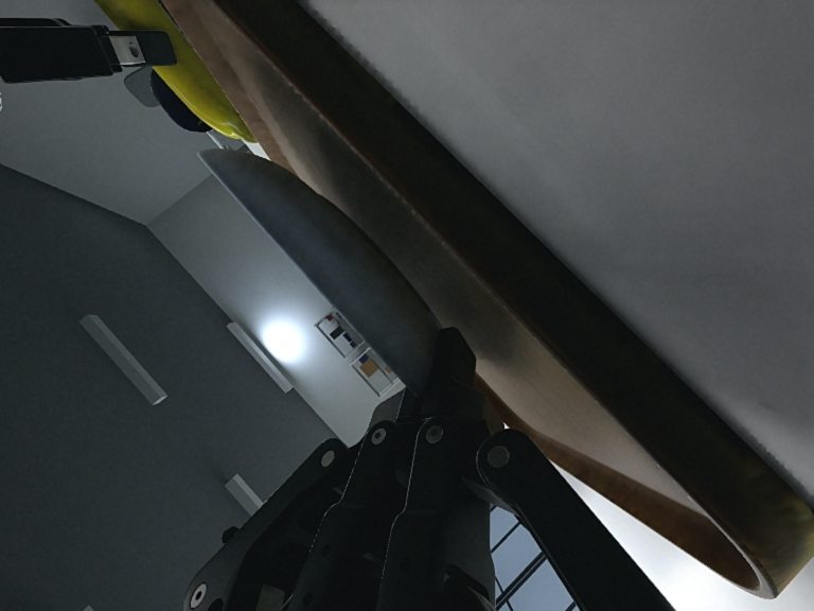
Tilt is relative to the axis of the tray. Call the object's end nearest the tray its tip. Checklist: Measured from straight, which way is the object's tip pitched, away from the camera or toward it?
The tip is pitched 2° away from the camera.
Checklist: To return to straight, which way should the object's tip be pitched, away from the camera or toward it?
The tip should be pitched 2° toward the camera.
